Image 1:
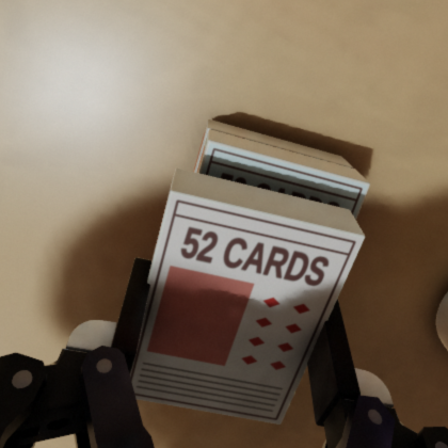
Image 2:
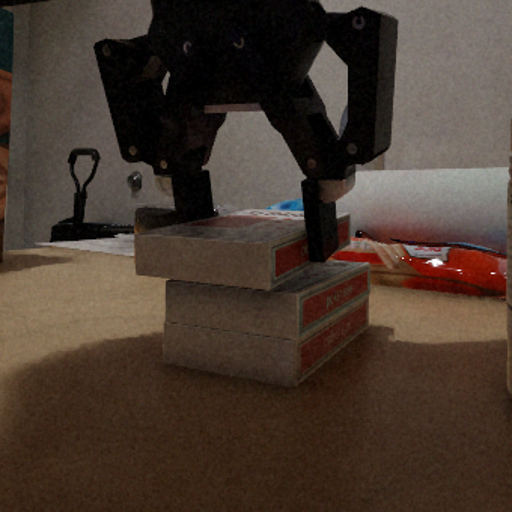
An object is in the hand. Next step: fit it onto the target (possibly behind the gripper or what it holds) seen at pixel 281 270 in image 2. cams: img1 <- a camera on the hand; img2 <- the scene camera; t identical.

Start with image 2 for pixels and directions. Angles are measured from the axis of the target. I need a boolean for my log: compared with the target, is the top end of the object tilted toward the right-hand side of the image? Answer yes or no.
no

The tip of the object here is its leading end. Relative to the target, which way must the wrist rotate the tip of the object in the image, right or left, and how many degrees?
Left, 2 degrees

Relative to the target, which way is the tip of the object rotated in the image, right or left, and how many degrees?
Right, 2 degrees

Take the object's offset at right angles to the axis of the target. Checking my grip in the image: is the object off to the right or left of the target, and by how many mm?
Left, 11.6 mm

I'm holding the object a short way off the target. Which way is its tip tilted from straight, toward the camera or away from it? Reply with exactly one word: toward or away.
away

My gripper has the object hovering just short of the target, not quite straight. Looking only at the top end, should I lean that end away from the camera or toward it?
Away from the camera.

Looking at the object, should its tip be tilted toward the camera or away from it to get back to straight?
toward

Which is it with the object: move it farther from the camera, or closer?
Move it farther from the camera, 3.5 mm.

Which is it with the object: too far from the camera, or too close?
Too close to the camera, 3.5 mm.
